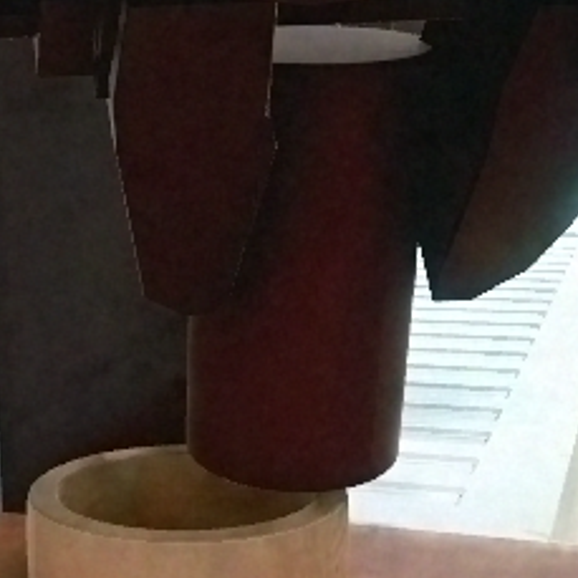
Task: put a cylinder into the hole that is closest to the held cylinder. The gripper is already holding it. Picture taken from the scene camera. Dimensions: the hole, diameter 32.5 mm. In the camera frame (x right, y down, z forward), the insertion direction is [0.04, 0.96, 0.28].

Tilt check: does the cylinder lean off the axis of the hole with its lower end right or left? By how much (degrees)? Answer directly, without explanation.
Left, 2°

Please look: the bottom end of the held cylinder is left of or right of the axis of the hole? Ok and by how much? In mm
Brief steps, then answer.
Lower end at (290, 446), hole at (185, 486)
Gap along the axis ≈ 3.5 mm
Pushed straight in, it lands at (290, 472)
Its miss has a component of 105.0 px right
Scale that way ≈ 7.82 px/mm
Offset = 105.0 / 7.82 = 13.4 mm
Answer: Right, 13.4 mm

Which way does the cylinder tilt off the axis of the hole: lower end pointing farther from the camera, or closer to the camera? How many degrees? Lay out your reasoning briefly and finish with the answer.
If it were straight, the cylinder would be seen about 74° from end-on
It's seen about 65° from end-on
Its top leans 74 - 65 = 9° closer to the camera, so its lower end points farther from the camera
Answer: Farther, 9°

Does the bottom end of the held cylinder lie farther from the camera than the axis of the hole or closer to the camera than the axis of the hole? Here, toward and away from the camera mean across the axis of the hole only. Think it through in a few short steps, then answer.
Lower end at (290, 446), hole at (185, 486)
Gap along the axis ≈ 3.5 mm
Pushed straight in, it lands at (290, 472)
Its miss has a component of 14.1 px farther from the camera
Scale that way ≈ 2.3 px/mm
Offset = 14.1 / 2.3 = 6.1 mm
Answer: Farther

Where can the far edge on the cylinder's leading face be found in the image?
(288, 405)

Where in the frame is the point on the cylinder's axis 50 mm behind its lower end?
(313, 49)

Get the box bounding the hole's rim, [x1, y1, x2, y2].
[57, 451, 315, 529]

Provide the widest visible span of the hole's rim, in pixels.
258 px

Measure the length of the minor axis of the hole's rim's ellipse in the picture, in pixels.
78 px

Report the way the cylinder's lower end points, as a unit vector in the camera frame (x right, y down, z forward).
[0.03, 0.90, 0.43]
